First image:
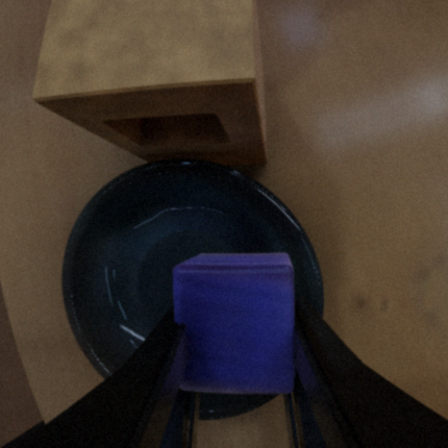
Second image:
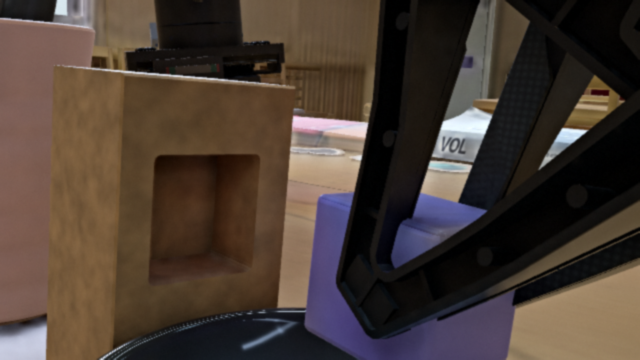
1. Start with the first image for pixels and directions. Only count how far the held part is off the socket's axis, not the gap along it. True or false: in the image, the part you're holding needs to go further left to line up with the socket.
True
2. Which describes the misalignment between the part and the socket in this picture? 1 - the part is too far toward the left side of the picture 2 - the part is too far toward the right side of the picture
2
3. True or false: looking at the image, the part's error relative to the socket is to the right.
True
